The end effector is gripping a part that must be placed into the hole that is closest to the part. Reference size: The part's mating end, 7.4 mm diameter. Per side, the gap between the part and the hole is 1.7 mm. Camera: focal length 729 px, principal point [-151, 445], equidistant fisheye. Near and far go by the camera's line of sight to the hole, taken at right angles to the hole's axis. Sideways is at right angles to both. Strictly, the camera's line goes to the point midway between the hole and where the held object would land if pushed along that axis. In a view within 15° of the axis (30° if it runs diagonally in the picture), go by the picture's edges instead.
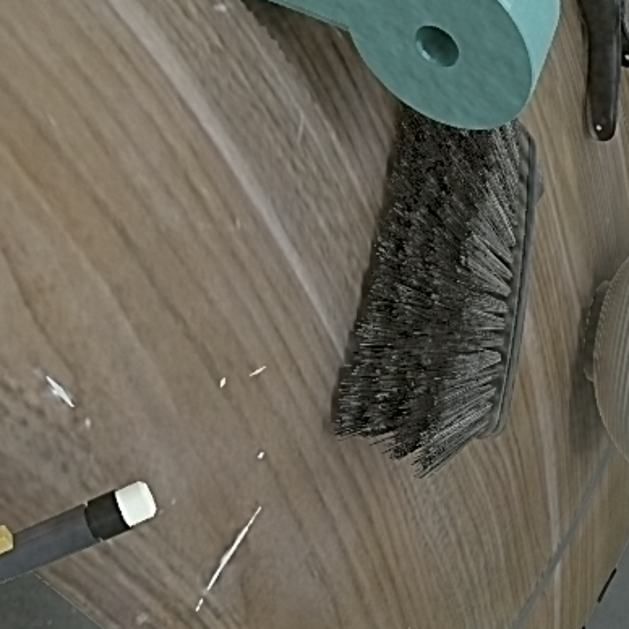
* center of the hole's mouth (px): [436, 46]
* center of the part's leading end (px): [150, 496]
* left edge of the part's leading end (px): [143, 479]
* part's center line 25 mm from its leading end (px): [18, 554]
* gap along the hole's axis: 117 mm
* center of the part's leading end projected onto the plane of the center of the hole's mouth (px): [441, 57]
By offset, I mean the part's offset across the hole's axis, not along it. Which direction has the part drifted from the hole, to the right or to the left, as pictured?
It has drifted to the right.
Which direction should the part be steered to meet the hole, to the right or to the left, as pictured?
It should be steered to the left.
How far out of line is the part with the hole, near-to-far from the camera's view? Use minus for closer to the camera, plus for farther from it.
+2 mm
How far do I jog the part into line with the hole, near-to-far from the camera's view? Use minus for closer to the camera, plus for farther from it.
-2 mm
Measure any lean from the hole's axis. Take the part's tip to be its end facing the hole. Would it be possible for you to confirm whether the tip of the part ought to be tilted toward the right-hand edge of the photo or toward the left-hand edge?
It ought to be tilted toward the left-hand edge.
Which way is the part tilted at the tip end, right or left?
Right
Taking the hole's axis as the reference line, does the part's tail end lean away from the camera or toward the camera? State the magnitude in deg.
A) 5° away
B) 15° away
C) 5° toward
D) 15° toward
B
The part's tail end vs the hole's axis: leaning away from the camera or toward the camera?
away
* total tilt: 30°
